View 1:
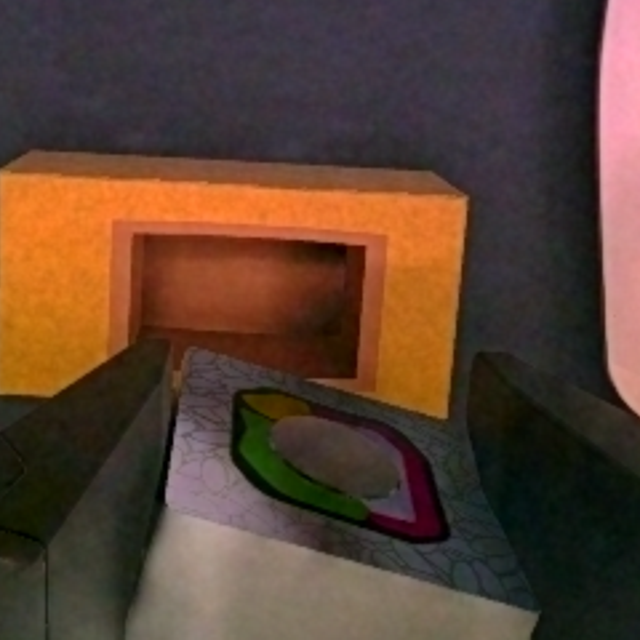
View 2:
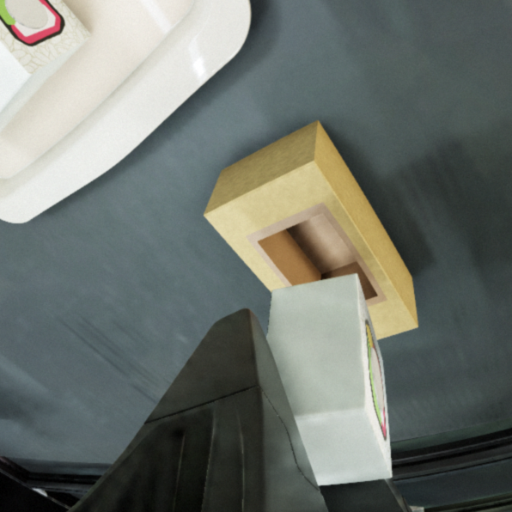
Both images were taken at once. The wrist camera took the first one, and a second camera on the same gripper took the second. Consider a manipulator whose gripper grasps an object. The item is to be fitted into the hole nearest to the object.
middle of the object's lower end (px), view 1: (295, 450)
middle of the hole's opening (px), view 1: (245, 307)
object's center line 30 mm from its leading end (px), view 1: (313, 601)
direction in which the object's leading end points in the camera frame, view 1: [0.03, -0.19, 0.98]
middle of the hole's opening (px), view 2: (320, 269)
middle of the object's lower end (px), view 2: (332, 327)
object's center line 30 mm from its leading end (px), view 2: (333, 427)
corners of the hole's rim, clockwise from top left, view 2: (255, 241), (323, 212), (379, 295), (317, 316)
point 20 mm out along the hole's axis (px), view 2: (317, 314)
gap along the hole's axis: 34 mm
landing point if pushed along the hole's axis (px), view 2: (335, 246)
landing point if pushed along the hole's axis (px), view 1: (281, 360)
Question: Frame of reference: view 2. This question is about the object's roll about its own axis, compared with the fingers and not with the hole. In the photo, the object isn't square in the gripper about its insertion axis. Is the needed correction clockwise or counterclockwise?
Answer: Counterclockwise
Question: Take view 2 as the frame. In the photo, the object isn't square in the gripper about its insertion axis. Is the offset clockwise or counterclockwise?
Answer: Clockwise
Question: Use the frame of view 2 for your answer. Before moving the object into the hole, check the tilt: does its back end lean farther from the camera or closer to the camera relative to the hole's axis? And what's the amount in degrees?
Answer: closer, 1°
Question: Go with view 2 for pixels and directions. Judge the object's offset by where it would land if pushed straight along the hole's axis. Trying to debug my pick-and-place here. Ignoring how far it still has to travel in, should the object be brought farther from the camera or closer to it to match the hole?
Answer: Farther
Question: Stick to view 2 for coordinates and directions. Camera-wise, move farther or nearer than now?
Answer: Farther
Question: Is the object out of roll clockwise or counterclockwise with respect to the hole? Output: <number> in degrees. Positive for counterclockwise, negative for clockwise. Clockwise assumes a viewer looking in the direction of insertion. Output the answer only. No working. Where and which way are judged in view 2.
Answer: -14
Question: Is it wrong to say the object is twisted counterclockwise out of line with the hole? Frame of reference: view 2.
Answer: Yes
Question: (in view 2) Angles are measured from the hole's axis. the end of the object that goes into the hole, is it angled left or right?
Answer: left
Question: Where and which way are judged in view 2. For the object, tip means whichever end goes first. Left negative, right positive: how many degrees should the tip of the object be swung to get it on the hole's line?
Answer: 3°
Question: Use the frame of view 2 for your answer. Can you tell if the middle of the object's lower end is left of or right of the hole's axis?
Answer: right
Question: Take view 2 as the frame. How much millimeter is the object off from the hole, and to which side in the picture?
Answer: 5 mm to the right
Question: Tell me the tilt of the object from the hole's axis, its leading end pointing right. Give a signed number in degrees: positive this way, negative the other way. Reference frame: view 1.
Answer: 1
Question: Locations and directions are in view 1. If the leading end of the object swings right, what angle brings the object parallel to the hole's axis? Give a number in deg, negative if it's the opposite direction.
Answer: -1
